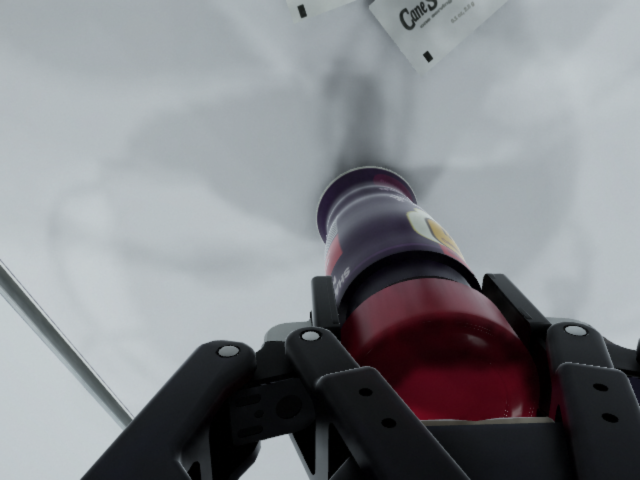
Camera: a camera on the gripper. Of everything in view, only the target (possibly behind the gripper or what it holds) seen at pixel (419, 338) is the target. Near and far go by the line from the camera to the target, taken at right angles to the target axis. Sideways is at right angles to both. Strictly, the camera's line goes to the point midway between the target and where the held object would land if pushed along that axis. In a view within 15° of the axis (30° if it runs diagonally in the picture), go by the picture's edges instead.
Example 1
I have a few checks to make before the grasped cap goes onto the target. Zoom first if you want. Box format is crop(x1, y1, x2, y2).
crop(280, 190, 570, 480)
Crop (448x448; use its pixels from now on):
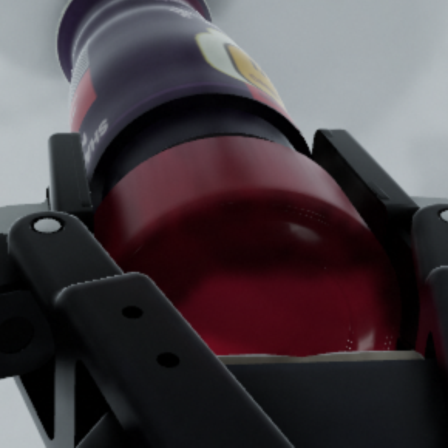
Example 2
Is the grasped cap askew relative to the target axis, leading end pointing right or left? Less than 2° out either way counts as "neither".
neither
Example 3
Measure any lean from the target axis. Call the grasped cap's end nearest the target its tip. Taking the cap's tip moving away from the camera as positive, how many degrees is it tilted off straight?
4°
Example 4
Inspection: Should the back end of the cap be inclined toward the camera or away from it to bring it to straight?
The back end should be inclined 4° away from the camera.
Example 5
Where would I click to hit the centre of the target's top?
(215, 229)
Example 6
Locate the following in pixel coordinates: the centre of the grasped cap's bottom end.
(219, 264)
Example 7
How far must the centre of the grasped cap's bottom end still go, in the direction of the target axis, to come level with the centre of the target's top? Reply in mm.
11 mm
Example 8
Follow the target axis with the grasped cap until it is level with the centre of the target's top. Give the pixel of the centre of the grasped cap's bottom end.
(206, 230)
